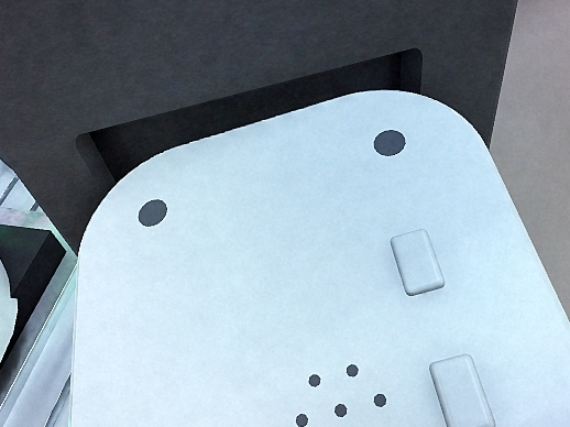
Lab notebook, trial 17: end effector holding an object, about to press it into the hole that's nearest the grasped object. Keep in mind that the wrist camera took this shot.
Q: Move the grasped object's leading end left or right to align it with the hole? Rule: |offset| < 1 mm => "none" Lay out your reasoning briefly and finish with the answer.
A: Leading end at [287, 179], hole at [270, 168]
Gap along the axis ≈ 4.8 mm
Pushed straight in, it lands at [282, 164]
Its miss has a component of 13.1 px right
Scale that way ≈ 4.38 px/mm
Offset = 13.1 / 4.38 = 3.0 mm
So: Left
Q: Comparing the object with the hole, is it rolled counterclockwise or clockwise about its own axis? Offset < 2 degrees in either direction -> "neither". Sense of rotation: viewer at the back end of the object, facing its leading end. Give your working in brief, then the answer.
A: Across its leading end, its midline runs from [186, 209] to [392, 148]
Matched to the hole, that would run from [180, 201] to [393, 158]
So it's rolled about 9° counterclockwise
So: Counterclockwise
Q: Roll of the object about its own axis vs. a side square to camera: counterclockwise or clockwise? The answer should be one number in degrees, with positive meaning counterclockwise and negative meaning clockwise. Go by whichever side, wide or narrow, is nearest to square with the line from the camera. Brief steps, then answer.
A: Across its leading end, its midline runs from [186, 209] to [392, 148]
Square to the camera, that would run from [180, 201] to [393, 158]
So it's rolled about 8° counterclockwise
So: 8
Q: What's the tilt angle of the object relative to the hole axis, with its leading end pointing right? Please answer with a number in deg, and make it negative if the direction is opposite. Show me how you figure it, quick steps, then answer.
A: Leading end at [287, 179]
50 mm back along its center line: [334, 408]
If it were straight, that would be at [359, 392]
The difference has a component of 29.0 px left
At about 5.87 px/mm, that's 29.0 / 5.87 = 4.9 mm
Its back end leans asin(4.9 / 50) = 6° that way, so its leading end points right
So: 6
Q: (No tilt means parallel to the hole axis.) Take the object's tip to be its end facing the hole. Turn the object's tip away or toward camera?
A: away
